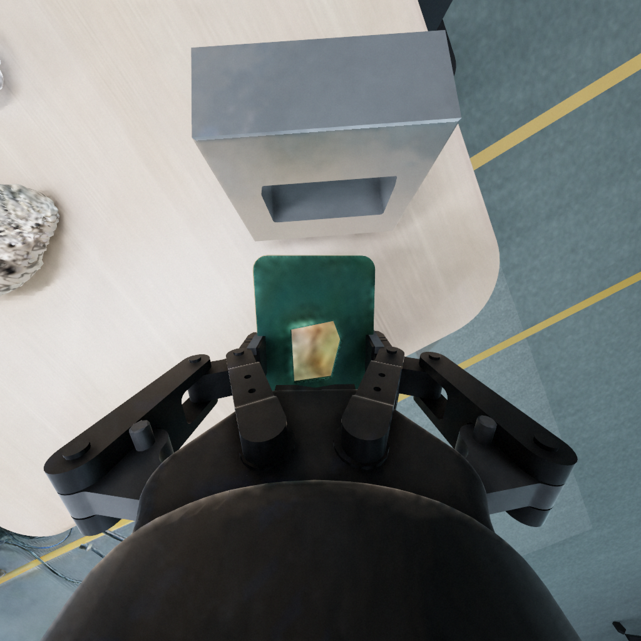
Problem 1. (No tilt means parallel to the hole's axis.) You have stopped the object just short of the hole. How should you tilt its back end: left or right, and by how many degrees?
Right, 4.5°

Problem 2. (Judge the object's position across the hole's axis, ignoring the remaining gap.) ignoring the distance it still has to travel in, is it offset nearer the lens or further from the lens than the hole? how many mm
further from the lens, 5.1 mm

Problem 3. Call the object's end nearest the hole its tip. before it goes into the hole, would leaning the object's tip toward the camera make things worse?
yes

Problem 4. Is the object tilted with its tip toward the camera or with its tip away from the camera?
It's tilted 16.0° with its tip toward the camera.

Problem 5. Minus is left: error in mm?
-11.8 mm
